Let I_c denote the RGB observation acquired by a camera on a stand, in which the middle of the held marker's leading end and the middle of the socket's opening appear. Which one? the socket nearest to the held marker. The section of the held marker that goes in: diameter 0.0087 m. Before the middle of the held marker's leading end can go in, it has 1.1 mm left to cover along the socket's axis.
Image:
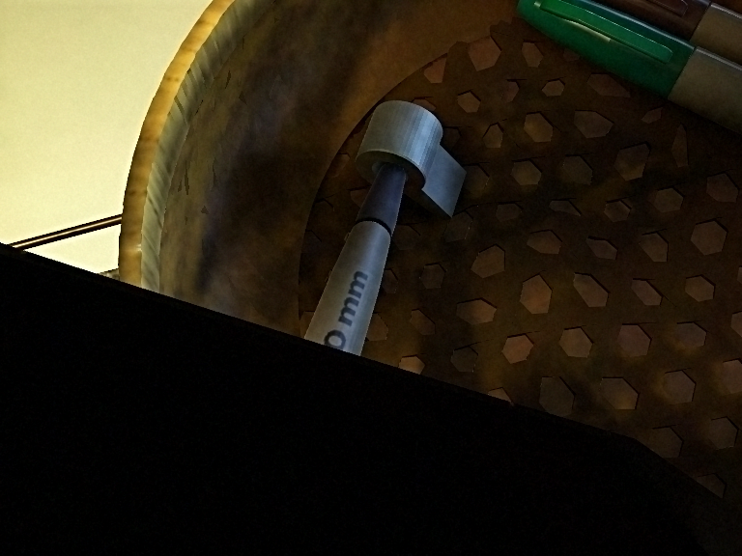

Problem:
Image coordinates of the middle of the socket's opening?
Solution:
(389, 173)
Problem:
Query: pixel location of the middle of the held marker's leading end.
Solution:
(392, 173)
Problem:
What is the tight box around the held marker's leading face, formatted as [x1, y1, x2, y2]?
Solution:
[379, 161, 406, 184]
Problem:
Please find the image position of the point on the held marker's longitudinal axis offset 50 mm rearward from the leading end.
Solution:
(346, 308)
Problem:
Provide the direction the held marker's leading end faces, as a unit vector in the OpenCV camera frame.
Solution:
[0.22, -0.68, 0.70]
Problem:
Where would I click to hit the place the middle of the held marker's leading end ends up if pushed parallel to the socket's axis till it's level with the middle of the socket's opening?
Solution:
(394, 169)
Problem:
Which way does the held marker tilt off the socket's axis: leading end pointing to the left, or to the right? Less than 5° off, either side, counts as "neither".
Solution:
neither
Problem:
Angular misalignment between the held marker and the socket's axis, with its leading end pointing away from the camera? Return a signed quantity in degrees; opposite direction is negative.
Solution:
20.6
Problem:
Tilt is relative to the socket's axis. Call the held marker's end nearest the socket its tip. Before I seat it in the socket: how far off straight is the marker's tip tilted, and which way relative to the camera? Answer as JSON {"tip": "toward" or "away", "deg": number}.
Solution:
{"tip": "away", "deg": 20.6}
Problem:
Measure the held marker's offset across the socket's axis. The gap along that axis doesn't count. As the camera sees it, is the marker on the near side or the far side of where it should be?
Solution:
the near side
